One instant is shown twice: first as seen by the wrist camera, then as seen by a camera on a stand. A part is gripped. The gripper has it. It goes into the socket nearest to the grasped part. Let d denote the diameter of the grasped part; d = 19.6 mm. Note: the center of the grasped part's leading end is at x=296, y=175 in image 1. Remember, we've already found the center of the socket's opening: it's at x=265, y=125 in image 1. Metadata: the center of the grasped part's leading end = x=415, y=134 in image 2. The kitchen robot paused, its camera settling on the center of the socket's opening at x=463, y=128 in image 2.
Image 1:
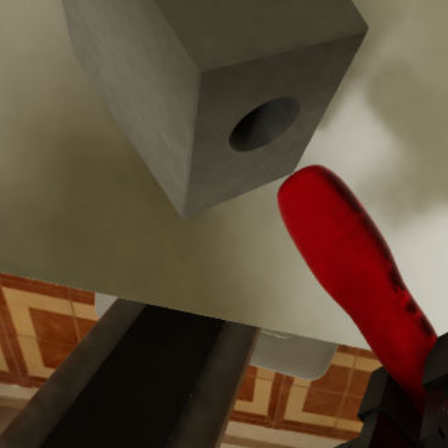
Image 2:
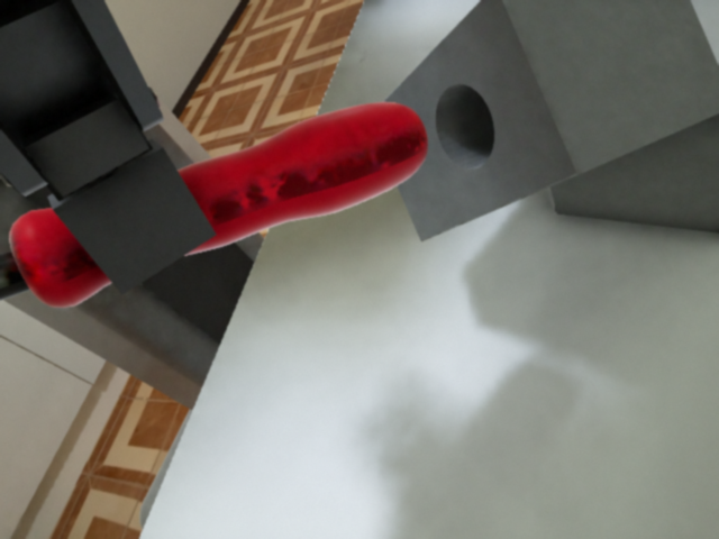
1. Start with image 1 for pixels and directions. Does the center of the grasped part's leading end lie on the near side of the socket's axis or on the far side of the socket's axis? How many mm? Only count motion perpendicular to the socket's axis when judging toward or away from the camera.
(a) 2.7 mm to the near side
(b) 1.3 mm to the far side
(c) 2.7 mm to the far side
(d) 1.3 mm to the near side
a
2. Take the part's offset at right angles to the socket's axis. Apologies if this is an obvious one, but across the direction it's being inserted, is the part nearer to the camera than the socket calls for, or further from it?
nearer
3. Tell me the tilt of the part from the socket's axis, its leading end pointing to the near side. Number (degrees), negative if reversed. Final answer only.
1
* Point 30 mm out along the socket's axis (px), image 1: x=331, y=227
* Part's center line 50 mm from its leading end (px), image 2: x=202, y=207
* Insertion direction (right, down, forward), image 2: [0.83, -0.36, 0.43]
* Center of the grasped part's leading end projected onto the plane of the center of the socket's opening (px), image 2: x=465, y=118
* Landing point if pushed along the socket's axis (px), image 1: x=261, y=122
